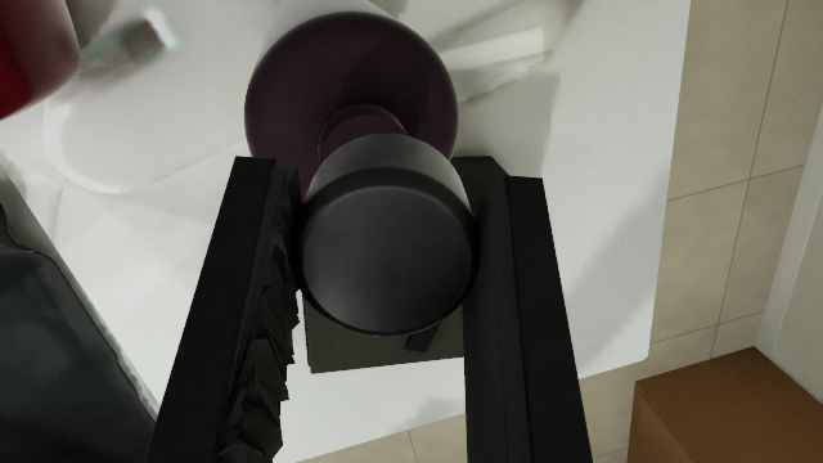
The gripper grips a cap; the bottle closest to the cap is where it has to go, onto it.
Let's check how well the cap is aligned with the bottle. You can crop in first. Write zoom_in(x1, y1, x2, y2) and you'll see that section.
zoom_in(190, 50, 490, 350)
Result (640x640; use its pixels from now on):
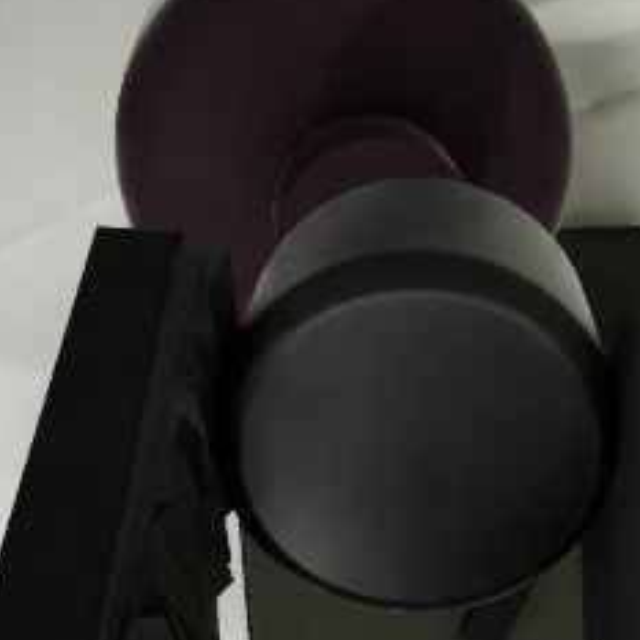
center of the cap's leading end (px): (420, 341)
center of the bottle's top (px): (379, 238)
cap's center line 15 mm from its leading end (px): (419, 411)
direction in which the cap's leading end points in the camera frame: [-0.03, -0.45, 0.89]
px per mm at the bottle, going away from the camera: 7.3
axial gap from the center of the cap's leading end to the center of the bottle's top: 32.7 mm
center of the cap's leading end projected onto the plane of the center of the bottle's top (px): (379, 226)
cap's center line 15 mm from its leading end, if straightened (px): (448, 417)
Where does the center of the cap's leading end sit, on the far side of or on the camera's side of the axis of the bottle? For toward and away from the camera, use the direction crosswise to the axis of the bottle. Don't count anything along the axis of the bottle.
camera's side
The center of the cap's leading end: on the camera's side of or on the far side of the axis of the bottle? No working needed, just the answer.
camera's side
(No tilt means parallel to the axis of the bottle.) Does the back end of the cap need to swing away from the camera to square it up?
Yes
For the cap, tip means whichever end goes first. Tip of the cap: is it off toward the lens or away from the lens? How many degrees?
Away from the lens, 5.8°
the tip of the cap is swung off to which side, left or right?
right
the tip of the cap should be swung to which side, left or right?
left
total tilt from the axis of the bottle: 10.4 deg
